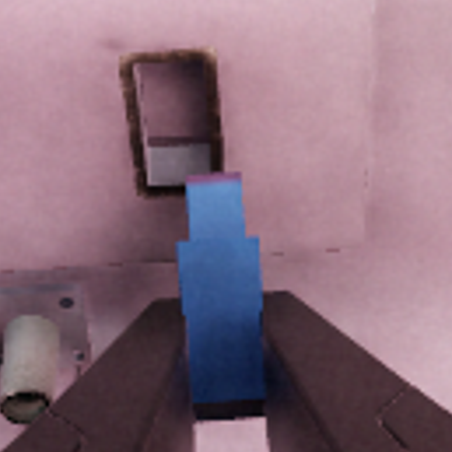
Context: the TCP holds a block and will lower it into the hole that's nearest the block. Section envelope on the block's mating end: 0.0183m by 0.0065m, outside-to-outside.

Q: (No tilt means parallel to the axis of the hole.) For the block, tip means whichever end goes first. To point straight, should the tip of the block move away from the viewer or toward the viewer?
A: away
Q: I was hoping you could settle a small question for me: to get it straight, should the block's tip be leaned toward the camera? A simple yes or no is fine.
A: No
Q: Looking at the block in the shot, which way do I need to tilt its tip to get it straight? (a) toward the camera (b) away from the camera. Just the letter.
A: b
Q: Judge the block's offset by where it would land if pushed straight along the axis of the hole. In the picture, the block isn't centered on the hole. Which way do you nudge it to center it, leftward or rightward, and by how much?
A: Leftward, 5 mm
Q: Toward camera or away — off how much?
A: 3 mm away from the camera.
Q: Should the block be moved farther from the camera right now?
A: No
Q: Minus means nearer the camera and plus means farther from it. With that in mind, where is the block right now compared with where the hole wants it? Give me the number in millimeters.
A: +3 mm
